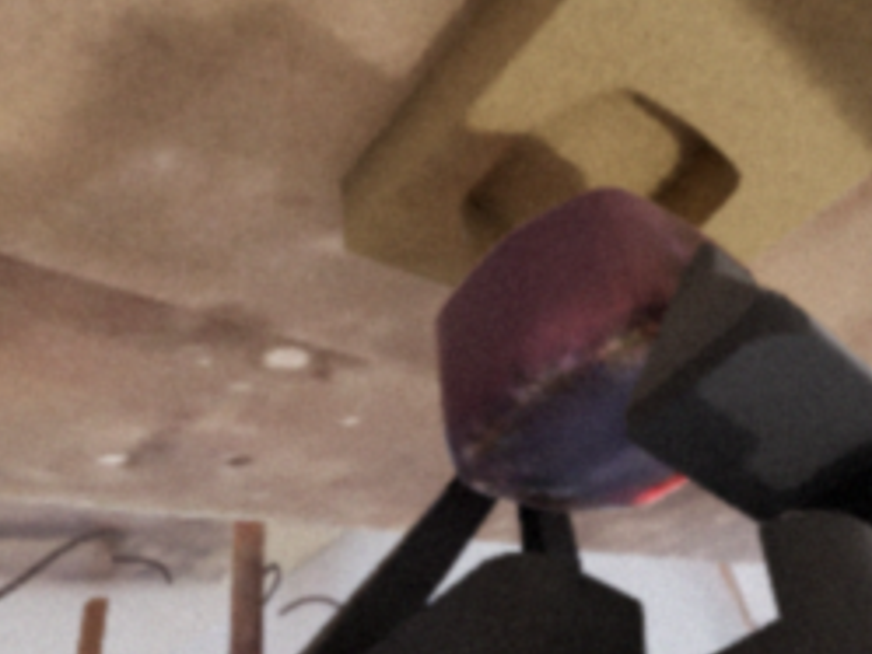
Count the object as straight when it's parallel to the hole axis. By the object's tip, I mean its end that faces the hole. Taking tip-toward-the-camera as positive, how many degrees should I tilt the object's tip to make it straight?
7 degrees
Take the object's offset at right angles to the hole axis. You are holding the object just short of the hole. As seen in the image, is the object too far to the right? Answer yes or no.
No
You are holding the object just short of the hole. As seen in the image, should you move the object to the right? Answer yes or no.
Yes
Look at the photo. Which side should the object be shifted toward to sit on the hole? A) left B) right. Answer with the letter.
B
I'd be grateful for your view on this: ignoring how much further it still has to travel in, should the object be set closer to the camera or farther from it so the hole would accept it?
farther
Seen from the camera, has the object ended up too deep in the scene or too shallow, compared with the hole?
Too shallow
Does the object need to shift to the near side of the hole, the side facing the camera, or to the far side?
far
